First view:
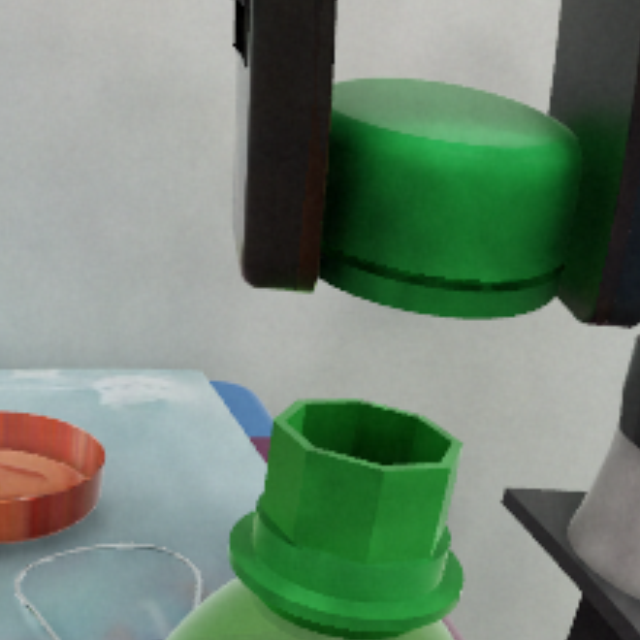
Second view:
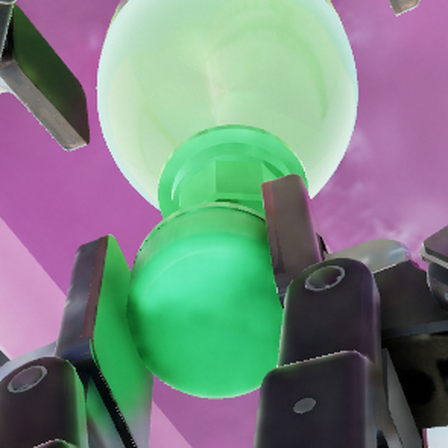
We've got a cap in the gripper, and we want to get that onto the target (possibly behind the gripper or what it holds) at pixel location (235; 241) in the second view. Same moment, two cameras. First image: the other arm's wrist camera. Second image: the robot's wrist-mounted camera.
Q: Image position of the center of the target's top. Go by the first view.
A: [370, 431]
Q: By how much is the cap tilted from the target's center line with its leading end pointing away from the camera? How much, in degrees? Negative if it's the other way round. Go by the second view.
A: 14.3
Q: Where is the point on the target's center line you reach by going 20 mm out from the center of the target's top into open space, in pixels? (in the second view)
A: [238, 304]
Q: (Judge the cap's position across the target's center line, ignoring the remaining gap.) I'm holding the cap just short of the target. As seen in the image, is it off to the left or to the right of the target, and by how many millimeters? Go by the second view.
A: To the left, 3.8 mm
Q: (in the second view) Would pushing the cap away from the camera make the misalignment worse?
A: No
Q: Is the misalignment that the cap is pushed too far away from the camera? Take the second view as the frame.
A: No
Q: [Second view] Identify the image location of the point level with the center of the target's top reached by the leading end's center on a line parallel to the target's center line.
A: [215, 205]
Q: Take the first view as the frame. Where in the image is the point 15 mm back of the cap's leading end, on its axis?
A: [441, 121]
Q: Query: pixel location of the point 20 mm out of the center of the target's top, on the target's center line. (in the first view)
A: [394, 275]
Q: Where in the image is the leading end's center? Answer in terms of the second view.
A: [216, 282]
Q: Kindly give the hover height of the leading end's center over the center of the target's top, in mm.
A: 24.7 mm
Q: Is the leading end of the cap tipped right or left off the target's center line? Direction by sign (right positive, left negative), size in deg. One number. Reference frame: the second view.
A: 0.3
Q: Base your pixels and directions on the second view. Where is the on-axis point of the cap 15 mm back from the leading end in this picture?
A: [216, 318]
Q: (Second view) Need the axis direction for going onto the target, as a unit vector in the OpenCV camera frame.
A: [-0.04, -0.49, 0.87]
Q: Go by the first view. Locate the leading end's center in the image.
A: [425, 253]
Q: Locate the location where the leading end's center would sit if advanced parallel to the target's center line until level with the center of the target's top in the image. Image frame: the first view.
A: [390, 462]
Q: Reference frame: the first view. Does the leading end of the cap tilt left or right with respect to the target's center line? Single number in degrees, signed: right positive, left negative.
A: 0.8
